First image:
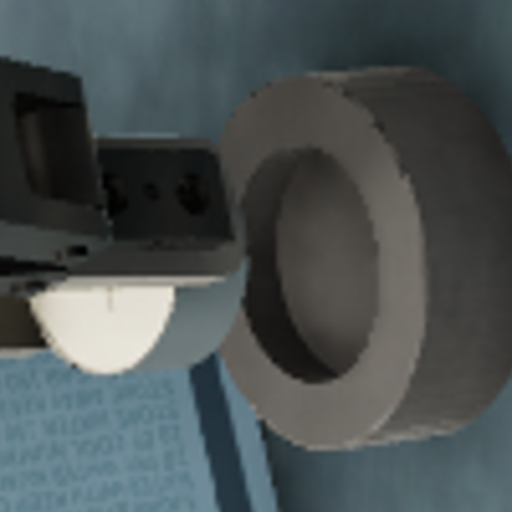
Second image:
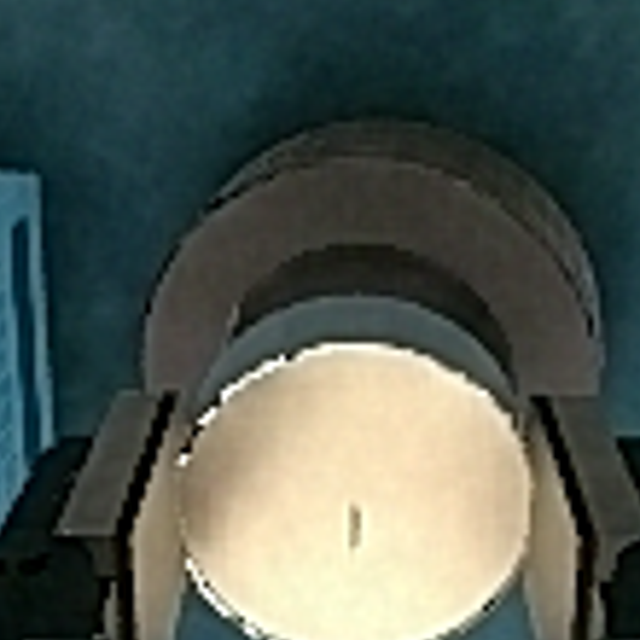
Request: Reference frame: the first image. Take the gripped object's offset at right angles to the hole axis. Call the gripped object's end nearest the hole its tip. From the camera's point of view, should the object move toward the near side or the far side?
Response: Toward the far side.

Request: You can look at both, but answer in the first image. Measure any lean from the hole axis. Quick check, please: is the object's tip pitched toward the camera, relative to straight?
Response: No

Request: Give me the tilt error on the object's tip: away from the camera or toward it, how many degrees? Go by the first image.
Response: Away from the camera, 8°

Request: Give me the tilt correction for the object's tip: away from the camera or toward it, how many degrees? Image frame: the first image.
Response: Toward the camera, 8°

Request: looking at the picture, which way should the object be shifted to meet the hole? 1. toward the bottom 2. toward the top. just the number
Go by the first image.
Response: 1
